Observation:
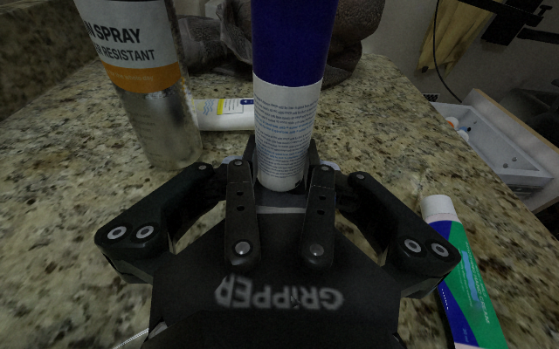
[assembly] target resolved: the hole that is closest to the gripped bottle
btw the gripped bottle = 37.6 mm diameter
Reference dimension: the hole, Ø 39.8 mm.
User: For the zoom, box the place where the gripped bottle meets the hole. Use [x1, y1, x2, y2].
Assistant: [190, 0, 450, 260]
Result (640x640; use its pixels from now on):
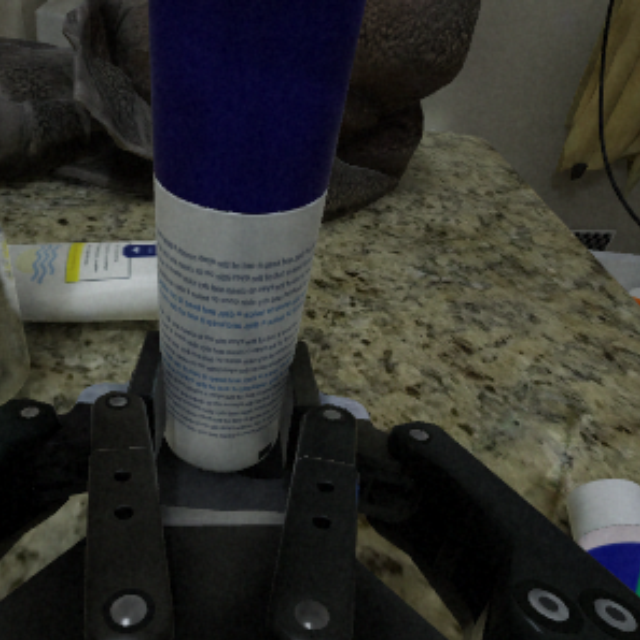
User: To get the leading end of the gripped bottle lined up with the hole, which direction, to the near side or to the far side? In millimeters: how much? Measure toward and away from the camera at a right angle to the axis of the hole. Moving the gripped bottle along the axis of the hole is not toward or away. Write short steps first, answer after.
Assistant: Bottom at [219, 432], hole at [259, 432]
Gap along the axis ≈ 0.9 mm
Pushed straight in, it lands at [219, 433]
Its miss has a component of 9.3 px to the near side
Scale that way ≈ 2.19 px/mm
Offset = 9.3 / 2.19 = 4.2 mm
Answer: 4.2 mm to the far side
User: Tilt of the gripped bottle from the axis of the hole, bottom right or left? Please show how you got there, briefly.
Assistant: Bottom at [219, 432]
50 mm back along its center line: [230, 304]
If it were straight, that would be at [241, 304]
The difference has a component of 10.4 px left
At about 3.81 px/mm, that's 10.4 / 3.81 = 2.7 mm
Its top leans asin(2.7 / 50) = 3° that way, so its bottom points right
Answer: right
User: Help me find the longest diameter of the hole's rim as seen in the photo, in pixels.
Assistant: 119
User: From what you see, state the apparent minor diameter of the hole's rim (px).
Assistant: 86
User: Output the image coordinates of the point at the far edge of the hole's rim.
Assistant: [266, 393]
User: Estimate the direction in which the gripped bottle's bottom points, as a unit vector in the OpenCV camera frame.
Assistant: [-0.06, 0.67, 0.74]
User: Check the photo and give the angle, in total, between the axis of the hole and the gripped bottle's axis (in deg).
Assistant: 3
